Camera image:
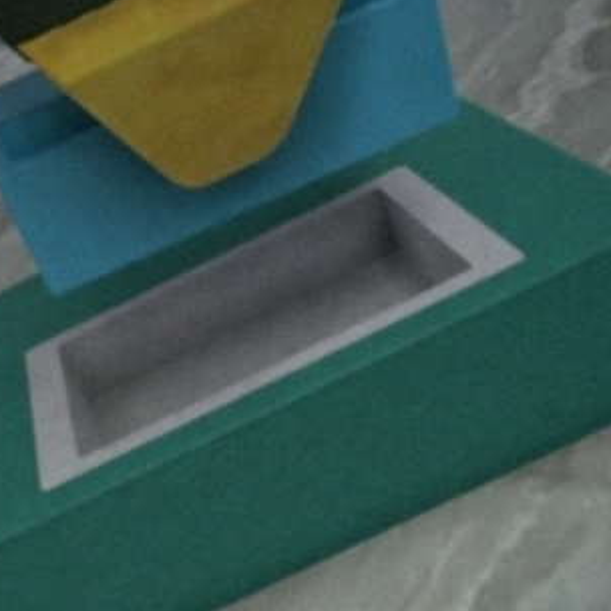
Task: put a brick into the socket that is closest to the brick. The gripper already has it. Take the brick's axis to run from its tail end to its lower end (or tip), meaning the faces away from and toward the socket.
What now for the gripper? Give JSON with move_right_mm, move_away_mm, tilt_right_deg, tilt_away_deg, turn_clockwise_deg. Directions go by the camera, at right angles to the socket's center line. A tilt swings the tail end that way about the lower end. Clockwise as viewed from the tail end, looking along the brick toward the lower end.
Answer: {"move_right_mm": -6.7, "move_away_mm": -3.5, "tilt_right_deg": -3, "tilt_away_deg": -4, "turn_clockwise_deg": 1}

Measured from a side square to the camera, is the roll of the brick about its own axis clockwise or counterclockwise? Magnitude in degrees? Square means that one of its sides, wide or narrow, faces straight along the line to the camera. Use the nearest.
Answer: counterclockwise, 9 degrees
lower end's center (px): (228, 176)
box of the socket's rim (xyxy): [57, 187, 474, 459]
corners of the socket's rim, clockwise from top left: (57, 345), (378, 187), (474, 267), (78, 459)
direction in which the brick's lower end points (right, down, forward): [0.36, 0.80, 0.48]
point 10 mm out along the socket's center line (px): (221, 264)
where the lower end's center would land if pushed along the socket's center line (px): (274, 285)
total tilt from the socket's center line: 5 degrees
